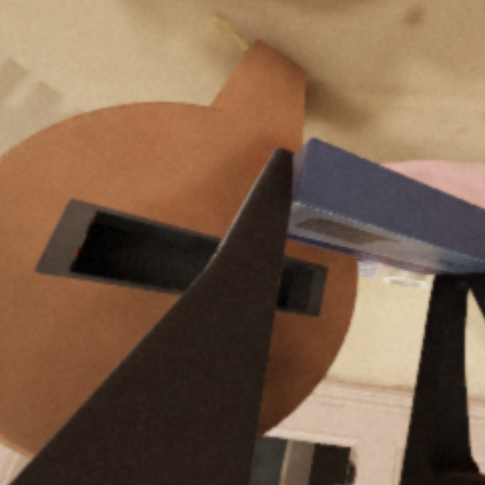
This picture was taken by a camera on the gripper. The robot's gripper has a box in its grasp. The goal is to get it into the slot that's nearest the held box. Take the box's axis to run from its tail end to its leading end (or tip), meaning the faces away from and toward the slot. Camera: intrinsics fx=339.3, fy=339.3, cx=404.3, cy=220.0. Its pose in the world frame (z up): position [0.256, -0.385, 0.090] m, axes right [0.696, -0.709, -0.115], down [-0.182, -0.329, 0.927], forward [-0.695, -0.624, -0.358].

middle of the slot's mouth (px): (218, 269)
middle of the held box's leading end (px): (352, 234)
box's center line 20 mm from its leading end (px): (385, 222)
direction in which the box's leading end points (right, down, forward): [-0.53, 0.18, 0.83]
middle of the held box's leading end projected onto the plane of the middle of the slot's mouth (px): (318, 243)
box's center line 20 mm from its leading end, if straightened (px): (399, 222)
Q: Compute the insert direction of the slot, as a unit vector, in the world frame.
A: [-1.00, 0.00, 0.00]
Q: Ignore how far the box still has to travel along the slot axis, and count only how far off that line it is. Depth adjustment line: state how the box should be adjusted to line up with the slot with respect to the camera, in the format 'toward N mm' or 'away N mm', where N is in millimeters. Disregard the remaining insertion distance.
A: toward 30.8 mm
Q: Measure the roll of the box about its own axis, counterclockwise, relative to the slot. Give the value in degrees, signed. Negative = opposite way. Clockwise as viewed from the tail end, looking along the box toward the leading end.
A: -1
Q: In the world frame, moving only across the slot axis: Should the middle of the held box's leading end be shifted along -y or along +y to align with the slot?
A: +y
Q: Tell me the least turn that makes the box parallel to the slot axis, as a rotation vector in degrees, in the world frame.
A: [0, 4, -12]
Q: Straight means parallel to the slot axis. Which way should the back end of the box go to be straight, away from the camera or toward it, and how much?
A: Away from the camera, 12 degrees.
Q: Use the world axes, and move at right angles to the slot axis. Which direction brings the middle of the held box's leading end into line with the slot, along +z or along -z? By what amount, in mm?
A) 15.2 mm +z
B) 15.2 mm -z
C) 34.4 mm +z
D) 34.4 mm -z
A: A
